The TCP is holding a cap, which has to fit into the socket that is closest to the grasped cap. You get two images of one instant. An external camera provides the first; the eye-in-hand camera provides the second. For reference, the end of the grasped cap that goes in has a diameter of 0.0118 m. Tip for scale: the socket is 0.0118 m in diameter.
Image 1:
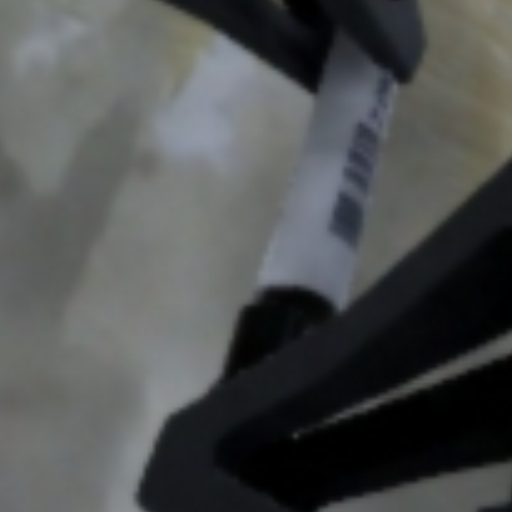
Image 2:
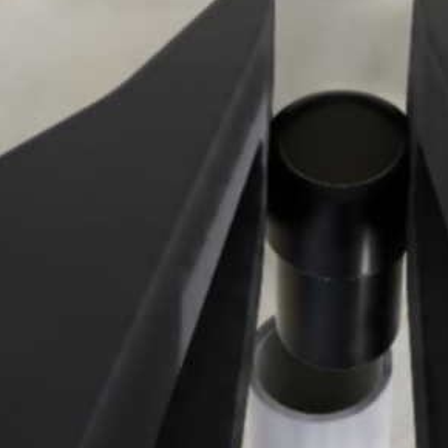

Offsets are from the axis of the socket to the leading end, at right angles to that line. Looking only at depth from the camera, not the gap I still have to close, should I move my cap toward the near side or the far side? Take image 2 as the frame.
Toward the near side.
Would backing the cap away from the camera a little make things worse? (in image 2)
Yes
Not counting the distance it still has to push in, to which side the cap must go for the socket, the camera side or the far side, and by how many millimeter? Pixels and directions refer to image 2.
To the camera side, 1.9 mm.
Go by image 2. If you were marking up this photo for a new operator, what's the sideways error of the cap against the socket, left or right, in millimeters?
Right, 1.7 mm
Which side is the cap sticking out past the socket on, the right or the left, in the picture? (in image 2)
right
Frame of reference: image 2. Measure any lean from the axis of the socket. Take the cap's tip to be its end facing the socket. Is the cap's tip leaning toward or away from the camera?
It's leaning away from the camera.
